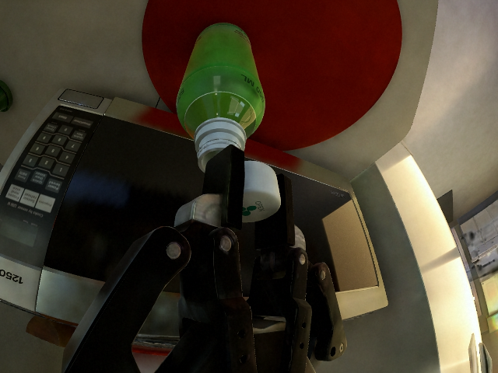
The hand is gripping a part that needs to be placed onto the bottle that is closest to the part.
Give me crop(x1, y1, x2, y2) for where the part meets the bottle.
crop(180, 100, 330, 250)
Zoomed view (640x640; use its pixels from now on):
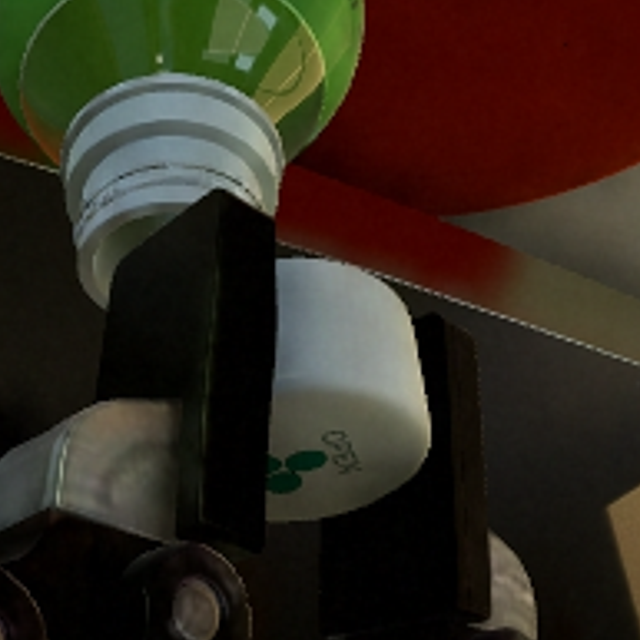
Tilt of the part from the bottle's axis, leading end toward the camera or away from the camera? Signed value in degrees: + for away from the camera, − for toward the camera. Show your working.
If it were straight, the part would be seen about 52° from end-on
It's seen about 52° from end-on
Its rear end leans 52 - 52 = 0°
So: 0
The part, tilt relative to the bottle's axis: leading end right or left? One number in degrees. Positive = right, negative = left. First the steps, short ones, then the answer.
Leading end at (286, 338)
10 mm back along its center line: (293, 407)
If it were straight, that would be at (293, 407)
The difference has a component of 0.4 px right
At about 8.79 px/mm, that's 0.4 / 8.79 = 0.0 mm
Its rear end leans asin(0.0 / 10) = 0° that way
So: 0
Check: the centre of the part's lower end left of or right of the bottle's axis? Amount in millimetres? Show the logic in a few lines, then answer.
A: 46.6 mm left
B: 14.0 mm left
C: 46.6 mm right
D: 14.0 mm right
Leading end at (286, 338), bottle at (171, 270)
Gap along the axis ≈ 14.9 mm
Pushed straight on, it lands at (277, 248)
Its miss has a component of 107.6 px right
Scale that way ≈ 7.67 px/mm
Offset = 107.6 / 7.67 = 14.0 mm
So: D
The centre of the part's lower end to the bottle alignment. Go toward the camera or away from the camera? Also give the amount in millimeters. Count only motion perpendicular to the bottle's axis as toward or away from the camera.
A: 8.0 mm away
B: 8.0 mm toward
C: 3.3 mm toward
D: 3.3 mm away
D
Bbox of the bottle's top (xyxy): [76, 201, 265, 329]
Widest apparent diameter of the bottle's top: 189 px
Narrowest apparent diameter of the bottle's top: 127 px
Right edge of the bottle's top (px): (266, 265)
